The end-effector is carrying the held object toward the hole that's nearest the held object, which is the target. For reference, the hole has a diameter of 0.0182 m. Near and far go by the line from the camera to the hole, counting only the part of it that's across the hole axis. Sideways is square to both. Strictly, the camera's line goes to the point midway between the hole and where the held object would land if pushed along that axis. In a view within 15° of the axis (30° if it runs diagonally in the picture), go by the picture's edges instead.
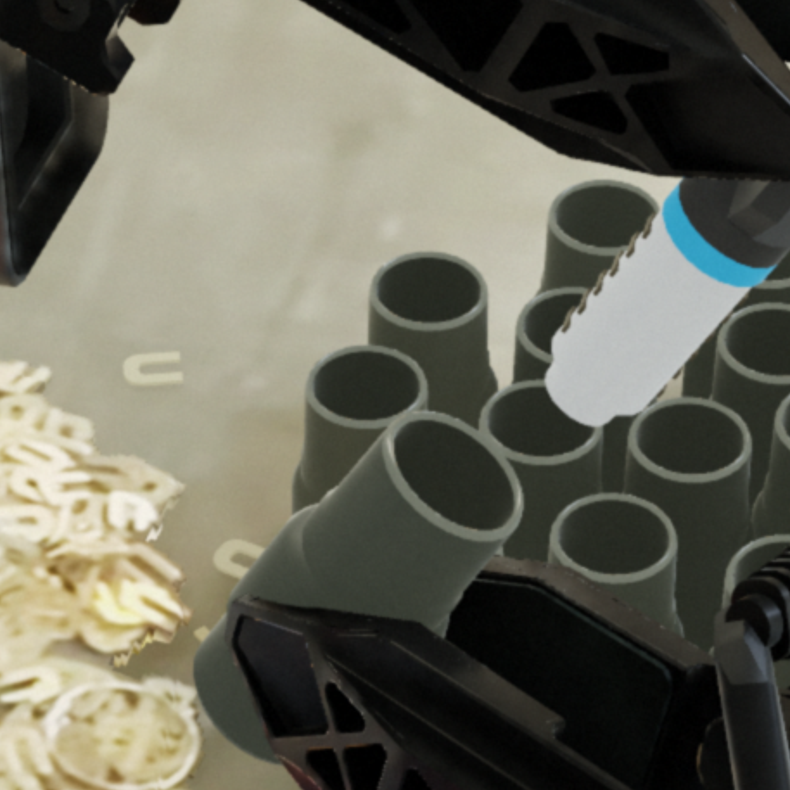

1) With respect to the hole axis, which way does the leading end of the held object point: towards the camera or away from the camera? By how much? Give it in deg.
0°
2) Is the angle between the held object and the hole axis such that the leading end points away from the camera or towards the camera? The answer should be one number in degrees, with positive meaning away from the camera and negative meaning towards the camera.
0
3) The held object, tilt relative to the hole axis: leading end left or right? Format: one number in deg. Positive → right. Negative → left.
-1
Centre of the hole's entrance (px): (456, 471)
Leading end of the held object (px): (578, 395)
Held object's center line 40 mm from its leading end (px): (759, 187)
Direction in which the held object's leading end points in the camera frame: [-0.55, 0.63, 0.54]
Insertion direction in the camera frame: [-0.54, 0.64, 0.55]
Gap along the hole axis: 20.4 mm
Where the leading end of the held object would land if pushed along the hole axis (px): (493, 495)
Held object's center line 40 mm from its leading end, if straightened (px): (756, 186)
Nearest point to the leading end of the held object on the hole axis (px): (541, 371)
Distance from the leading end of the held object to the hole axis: 5.7 mm
